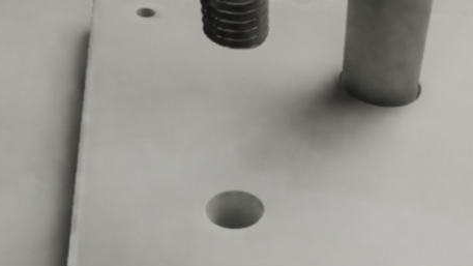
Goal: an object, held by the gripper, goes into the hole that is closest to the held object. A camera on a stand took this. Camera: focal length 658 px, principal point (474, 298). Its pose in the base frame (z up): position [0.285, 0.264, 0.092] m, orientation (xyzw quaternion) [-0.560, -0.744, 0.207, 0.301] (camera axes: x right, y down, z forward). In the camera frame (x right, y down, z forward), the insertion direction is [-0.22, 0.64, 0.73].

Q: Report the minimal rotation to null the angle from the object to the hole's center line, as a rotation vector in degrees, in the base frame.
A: [3, -7, 0]
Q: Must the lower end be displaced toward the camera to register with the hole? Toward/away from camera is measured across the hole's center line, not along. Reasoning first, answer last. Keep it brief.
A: Lower end at (236, 32), hole at (234, 208)
Gap along the axis ≈ 29.8 mm
Pushed straight in, it lands at (245, 201)
Its miss has a component of 7.2 px away from the camera
Scale that way ≈ 4.14 px/mm
Offset = 7.2 / 4.14 = 1.7 mm
=> Yes
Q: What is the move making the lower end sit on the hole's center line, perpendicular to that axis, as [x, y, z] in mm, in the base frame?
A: [2.3, -0.8, 0.0]
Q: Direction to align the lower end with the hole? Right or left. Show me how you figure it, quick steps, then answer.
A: Lower end at (236, 32), hole at (234, 208)
Gap along the axis ≈ 29.8 mm
Pushed straight in, it lands at (245, 201)
Its miss has a component of 11.0 px right
Scale that way ≈ 6.45 px/mm
Offset = 11.0 / 6.45 = 1.7 mm
=> Left
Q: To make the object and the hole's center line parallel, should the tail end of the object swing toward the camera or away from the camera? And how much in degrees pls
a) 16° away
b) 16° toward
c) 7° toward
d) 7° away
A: d
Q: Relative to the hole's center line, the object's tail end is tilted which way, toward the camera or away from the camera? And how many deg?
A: 7° toward
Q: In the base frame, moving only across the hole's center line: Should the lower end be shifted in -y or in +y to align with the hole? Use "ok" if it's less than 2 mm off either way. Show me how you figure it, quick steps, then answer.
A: Move right ≈ -1.7 mm, along [-0.44, 0.90, 0.00]
Move away from the camera ≈ -1.7 mm, along [-0.90, -0.44, 0.00]
y: -1.7 × 0.9 + -1.7 × -0.44 = -0.8 mm
=> ok
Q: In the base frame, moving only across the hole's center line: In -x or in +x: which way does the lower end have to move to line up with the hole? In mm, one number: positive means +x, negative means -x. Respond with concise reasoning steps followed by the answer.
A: Move right ≈ -1.7 mm, along [-0.44, 0.90, 0.00]
Move away from the camera ≈ -1.7 mm, along [-0.90, -0.44, 0.00]
x: -1.7 × -0.44 + -1.7 × -0.9 = 2.3 mm
=> 2.3
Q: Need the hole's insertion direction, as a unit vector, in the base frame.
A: [0.00, 0.00, -1.00]
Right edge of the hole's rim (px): (263, 208)
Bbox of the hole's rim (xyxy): [205, 190, 263, 228]
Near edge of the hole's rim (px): (235, 228)
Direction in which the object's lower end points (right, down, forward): [-0.24, 0.54, 0.80]
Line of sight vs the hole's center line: 47°
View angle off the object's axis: 54°
